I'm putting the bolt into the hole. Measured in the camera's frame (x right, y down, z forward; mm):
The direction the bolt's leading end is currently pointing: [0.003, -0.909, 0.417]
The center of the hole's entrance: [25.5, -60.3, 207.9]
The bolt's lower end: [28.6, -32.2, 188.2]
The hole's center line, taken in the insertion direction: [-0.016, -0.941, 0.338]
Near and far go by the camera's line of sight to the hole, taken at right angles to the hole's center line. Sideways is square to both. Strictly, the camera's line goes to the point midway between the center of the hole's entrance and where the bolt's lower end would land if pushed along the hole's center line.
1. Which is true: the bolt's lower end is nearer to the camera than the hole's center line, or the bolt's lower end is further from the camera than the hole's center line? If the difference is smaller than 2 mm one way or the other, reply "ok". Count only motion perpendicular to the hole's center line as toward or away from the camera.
nearer

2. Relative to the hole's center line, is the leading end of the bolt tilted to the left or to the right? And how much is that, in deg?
0 degrees

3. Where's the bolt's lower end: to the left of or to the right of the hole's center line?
right

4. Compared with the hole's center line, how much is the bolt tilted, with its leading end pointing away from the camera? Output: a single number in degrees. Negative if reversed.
+5
